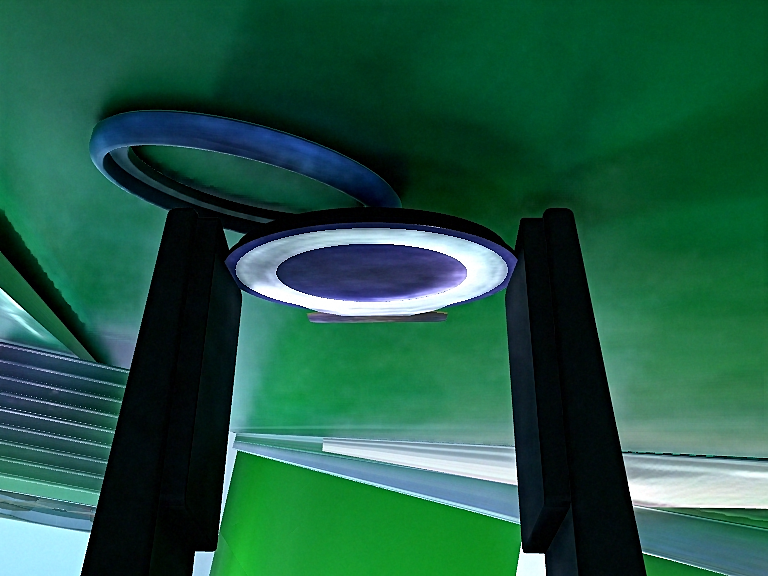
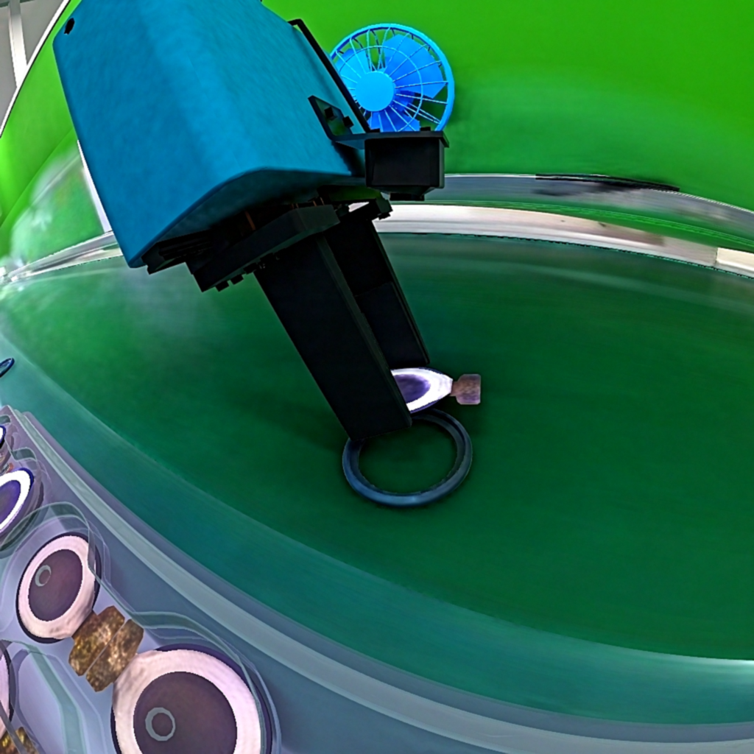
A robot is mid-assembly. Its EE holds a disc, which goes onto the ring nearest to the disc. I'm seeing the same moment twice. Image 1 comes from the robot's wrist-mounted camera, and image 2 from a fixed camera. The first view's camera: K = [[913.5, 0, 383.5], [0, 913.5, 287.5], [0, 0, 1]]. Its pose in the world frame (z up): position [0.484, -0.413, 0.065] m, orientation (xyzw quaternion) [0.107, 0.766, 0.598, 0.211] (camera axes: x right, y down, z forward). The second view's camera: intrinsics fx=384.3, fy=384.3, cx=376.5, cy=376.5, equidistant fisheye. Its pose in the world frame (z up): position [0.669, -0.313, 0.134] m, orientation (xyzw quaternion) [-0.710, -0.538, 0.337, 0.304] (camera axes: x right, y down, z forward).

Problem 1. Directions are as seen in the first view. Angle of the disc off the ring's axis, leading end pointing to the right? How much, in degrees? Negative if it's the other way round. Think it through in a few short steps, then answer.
Leading end at (373, 271)
10 mm back along its center line: (373, 333)
If it were straight, that would be at (360, 333)
The difference has a component of 11.8 px to the right
At about 6.47 px/mm, that's 11.8 / 6.47 = 1.8 mm
Its tail end leans asin(1.8 / 10) = 10° that way, so its leading end points to the left
So: -10
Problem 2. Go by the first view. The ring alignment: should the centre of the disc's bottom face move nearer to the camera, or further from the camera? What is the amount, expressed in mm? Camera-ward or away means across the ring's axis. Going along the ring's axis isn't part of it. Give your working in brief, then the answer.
The first view: leading end at (373, 271), ring at (244, 201)
The second view: leading end at (413, 394), ring at (406, 447)
Let g be the gap along the axis, d the offset away from the first view's camera, and s the offset to the right in the first view
s ≈ 22.2 mm
In the first view it looks 5.8 mm out along the axis: 0.97 g + 0.25 d - 0.02 s = 5.8
In the second view it looks 6.2 mm across the axis (right is positive): 0.91 d + 0.42 s = 6.2
Solving: g = 7.3 mm, d = -3.4 mm
So: 3.4 mm further
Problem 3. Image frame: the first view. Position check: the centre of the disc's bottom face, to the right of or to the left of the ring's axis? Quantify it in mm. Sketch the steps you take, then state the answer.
Leading end at (373, 271), ring at (244, 201)
Gap along the axis ≈ 7.4 mm
Pushed straight on, it lands at (382, 227)
Its miss has a component of 140.5 px to the right
Scale that way ≈ 6.32 px/mm
Offset = 140.5 / 6.32 = 22.2 mm
So: 22.2 mm right
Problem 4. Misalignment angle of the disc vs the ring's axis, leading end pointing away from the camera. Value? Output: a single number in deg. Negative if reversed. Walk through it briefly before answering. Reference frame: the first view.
Leading end at (373, 271)
10 mm back along its center line: (373, 333)
If it were straight, that would be at (360, 333)
The difference has a component of 1.3 px nearer to the camera
At about 1.09 px/mm, that's 1.3 / 1.09 = 1.2 mm
Its tail end leans asin(1.2 / 10) = 7° that way, so its leading end points further from the camera
So: 7
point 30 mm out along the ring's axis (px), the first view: (200, 386)
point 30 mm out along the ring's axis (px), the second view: (396, 385)
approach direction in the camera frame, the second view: [0.15, 0.79, 0.59]
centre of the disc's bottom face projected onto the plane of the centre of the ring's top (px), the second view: (415, 407)
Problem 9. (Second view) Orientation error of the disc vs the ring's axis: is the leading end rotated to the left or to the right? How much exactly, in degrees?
2° right
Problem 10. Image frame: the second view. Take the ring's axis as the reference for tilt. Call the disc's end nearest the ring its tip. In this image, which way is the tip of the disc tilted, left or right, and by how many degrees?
Right, 2 degrees
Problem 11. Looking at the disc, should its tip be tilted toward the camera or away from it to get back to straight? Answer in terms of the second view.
away
